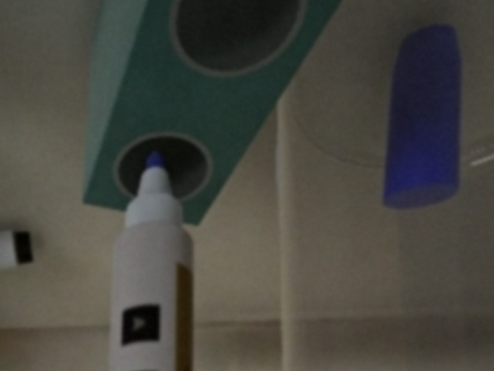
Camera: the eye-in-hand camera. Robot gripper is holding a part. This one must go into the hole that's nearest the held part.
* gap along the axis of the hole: 6 mm
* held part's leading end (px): (155, 153)
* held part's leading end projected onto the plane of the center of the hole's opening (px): (156, 132)
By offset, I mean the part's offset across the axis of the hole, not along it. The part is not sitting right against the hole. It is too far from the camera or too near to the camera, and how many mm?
Too near to the camera, by 12 mm.
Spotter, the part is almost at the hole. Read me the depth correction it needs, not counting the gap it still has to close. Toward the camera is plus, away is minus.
-12 mm
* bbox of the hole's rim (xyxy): [118, 136, 207, 201]
